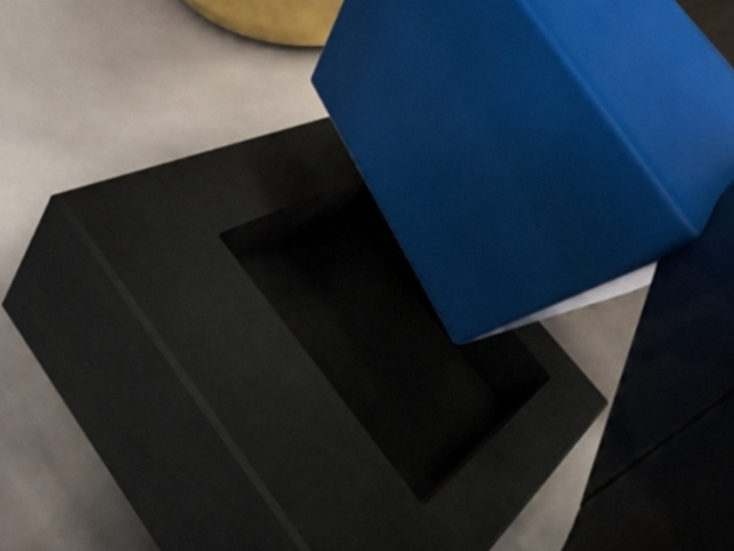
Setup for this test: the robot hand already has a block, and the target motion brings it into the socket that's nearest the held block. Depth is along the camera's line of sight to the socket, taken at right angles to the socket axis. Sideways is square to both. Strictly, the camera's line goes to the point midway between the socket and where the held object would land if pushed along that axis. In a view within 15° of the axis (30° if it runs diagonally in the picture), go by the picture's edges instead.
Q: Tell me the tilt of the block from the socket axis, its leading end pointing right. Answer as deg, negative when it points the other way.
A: -1
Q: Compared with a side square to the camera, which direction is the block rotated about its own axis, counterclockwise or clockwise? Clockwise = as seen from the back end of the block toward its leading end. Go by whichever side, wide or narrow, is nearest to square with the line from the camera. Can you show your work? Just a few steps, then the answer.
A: Across its leading end, its midline runs from (405, 80) to (553, 319)
Square to the camera, that would run from (367, 90) to (583, 295)
So it's rolled about 25° clockwise
Answer: clockwise
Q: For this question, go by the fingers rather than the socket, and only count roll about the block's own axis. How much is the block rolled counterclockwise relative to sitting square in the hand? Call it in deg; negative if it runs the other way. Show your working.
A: Across its leading end, its midline runs from (405, 80) to (553, 319)
Square in the fingers, that would run from (381, 83) to (574, 307)
So it's rolled about 15° clockwise
Answer: -15
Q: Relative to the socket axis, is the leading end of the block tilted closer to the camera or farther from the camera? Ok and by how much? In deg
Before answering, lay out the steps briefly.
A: If it were straight, the block would be seen about 57° from end-on
It's seen about 56° from end-on
Its back end leans 57 - 56 = 1° closer to the camera, so its leading end points farther from the camera
Answer: 1 degree farther
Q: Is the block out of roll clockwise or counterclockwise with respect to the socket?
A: clockwise
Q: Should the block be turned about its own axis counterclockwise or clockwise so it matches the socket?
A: counterclockwise
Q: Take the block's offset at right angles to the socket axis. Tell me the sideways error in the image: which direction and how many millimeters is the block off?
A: Left, 3.1 mm
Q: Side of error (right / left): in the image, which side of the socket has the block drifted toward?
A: Left
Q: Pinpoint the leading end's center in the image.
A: (473, 190)
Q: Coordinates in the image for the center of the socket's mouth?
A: (396, 310)
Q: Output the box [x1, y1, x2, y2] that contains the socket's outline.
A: [216, 171, 551, 507]
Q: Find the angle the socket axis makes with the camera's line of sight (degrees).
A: 47
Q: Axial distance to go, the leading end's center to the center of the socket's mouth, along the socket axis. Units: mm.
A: 24.3 mm
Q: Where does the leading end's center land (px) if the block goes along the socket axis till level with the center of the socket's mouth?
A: (375, 300)
